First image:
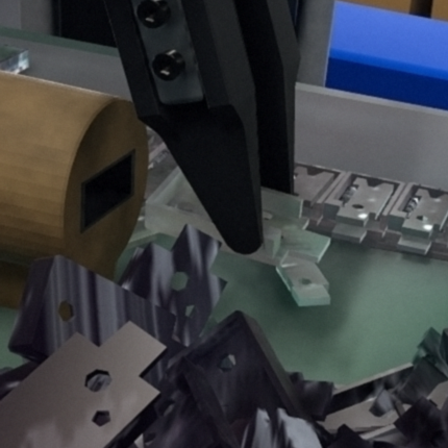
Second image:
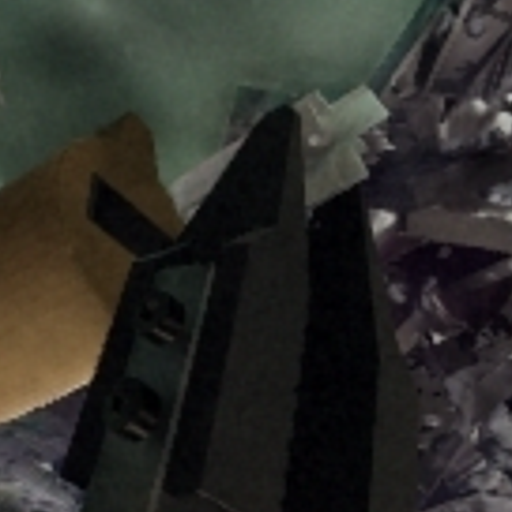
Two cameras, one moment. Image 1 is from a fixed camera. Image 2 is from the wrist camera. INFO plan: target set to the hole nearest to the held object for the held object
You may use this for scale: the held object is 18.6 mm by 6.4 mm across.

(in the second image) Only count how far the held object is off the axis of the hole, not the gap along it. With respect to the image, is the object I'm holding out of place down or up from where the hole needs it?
down
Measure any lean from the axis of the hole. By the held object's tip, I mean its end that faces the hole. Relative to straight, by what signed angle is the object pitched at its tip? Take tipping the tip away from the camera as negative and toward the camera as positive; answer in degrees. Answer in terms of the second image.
+3°
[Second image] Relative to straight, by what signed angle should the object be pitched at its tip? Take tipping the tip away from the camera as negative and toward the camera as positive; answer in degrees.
-3°
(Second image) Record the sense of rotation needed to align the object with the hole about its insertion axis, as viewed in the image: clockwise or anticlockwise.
clockwise
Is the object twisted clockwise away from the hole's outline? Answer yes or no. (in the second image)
No
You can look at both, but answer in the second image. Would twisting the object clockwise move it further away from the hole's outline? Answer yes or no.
No
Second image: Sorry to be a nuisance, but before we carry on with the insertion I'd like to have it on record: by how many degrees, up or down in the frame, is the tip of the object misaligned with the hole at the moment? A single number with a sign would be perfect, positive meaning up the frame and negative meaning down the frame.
-3°
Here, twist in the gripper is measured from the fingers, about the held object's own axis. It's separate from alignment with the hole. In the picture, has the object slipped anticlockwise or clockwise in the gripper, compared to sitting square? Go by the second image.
anticlockwise
